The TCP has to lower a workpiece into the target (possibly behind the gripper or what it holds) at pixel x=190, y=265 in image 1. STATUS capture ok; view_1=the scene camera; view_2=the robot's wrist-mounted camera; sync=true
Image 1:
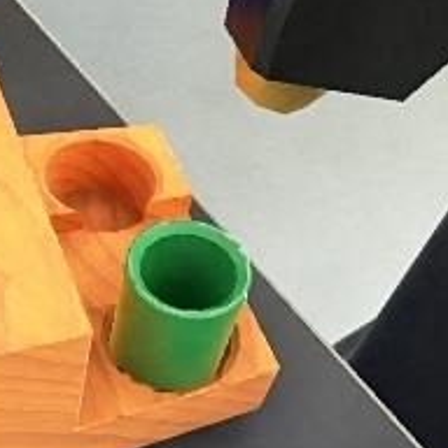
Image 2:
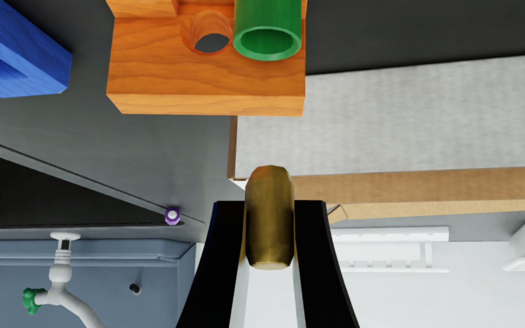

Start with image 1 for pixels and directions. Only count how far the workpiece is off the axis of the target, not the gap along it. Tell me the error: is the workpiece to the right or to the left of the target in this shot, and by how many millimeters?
To the right, 2.6 millimeters

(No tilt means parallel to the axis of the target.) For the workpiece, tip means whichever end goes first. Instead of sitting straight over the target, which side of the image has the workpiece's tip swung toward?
Left

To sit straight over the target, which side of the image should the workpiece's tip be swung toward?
Right

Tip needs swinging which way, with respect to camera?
Away from the camera.

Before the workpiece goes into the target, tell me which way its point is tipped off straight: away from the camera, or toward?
Toward

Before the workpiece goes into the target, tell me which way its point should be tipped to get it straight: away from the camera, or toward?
Away
